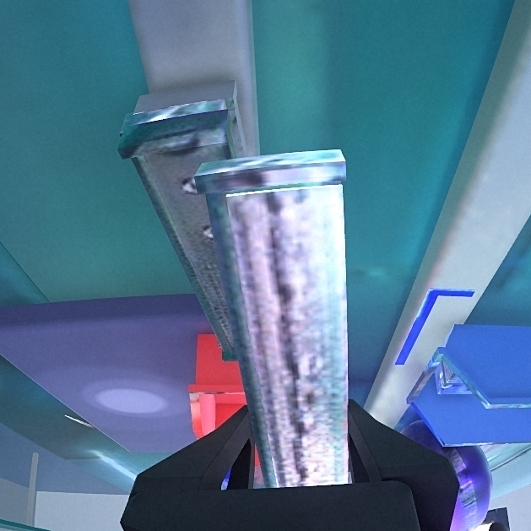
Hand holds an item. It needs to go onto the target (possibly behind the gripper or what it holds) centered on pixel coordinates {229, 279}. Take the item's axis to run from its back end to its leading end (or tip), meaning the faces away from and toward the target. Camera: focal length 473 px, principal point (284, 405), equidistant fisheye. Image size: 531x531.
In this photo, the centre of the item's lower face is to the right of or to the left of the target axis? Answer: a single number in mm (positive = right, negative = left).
30

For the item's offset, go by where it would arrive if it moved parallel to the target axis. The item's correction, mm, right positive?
-30 mm

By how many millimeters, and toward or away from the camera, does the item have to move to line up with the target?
24 mm away from the camera.

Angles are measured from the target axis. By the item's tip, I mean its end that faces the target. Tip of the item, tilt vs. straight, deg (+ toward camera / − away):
-26°

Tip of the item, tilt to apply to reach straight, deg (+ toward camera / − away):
26°
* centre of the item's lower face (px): (297, 393)
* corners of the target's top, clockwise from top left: (141, 157), (228, 144), (279, 351), (230, 353)
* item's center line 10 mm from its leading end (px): (297, 411)
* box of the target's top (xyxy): [141, 144, 279, 353]
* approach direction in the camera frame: [-0.01, -0.94, 0.33]
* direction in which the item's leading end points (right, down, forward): [0.00, -0.70, 0.72]
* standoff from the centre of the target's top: 70 mm
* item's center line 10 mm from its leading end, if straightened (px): (297, 417)
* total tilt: 26°
